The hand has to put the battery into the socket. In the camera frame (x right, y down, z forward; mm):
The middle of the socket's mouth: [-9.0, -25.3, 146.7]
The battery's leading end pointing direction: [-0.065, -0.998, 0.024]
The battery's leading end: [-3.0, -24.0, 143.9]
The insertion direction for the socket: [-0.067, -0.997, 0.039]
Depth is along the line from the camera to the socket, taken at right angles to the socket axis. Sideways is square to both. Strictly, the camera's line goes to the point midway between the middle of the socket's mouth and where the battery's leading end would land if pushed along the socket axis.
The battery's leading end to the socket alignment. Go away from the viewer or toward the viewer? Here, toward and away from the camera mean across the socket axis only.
Away
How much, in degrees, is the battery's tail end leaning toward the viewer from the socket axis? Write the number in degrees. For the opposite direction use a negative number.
-1
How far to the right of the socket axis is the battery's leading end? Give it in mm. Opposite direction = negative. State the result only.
+5.8
